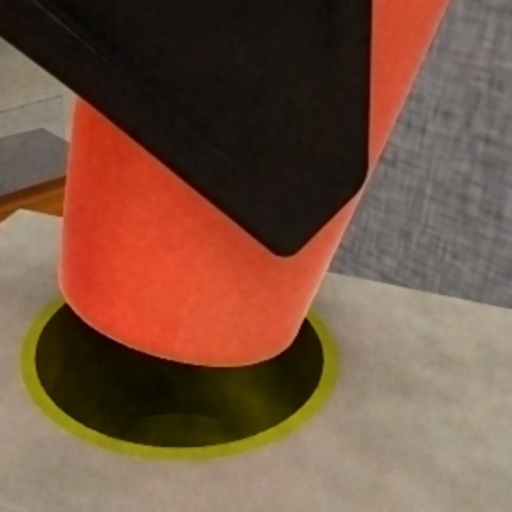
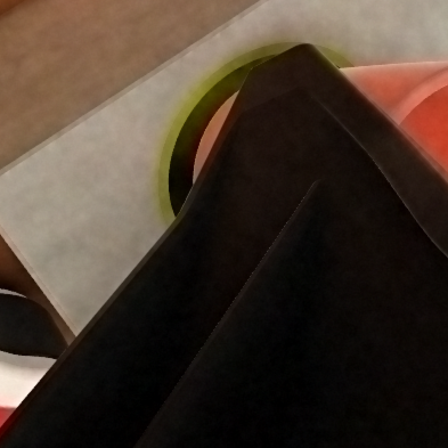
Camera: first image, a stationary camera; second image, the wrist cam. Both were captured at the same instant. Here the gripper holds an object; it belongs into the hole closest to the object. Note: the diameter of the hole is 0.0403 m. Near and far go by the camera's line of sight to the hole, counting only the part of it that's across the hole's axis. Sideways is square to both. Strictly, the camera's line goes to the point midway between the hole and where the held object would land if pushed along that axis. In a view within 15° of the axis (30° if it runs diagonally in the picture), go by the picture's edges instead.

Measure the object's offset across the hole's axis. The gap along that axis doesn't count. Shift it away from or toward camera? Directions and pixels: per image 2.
Away

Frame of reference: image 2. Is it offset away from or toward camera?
Toward

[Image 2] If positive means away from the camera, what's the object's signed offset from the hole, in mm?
-1.6 mm

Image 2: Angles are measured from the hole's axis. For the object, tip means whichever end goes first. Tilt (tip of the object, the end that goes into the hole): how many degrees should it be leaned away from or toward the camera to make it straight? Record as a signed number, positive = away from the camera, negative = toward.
-11°

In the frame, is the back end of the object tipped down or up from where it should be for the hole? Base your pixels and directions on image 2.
up

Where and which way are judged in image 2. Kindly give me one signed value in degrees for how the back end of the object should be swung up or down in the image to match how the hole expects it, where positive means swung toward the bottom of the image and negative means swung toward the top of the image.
+12°

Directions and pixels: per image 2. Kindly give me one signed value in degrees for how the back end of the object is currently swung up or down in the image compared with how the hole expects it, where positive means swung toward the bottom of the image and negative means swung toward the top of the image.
-12°
